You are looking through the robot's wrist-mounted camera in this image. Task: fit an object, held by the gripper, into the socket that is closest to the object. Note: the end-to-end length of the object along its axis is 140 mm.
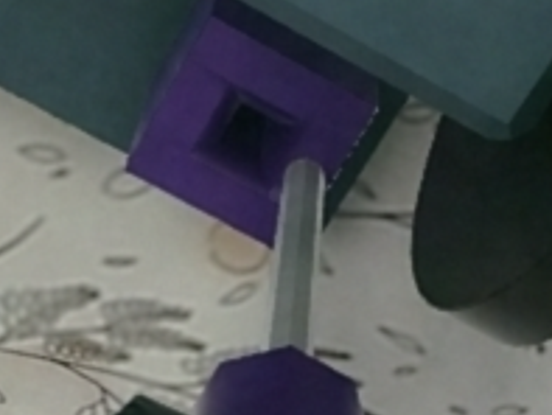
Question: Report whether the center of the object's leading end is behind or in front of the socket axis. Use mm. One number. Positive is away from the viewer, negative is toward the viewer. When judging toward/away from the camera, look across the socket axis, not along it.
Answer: +1.5
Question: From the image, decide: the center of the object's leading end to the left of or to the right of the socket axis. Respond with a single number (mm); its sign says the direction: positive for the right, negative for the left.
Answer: +8.1
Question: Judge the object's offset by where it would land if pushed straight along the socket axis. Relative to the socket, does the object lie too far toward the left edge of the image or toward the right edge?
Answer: It lies too far toward the right edge.
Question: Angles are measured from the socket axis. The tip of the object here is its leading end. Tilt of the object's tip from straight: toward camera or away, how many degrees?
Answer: Away, 7°
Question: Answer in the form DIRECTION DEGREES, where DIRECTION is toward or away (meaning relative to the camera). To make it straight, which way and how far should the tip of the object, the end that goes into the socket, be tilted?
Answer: toward 7
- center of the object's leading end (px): (304, 173)
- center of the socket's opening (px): (249, 140)
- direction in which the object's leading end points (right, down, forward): [0.04, -0.39, 0.92]
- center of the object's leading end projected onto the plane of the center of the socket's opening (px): (306, 158)
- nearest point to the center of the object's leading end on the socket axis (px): (246, 154)
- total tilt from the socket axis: 7°
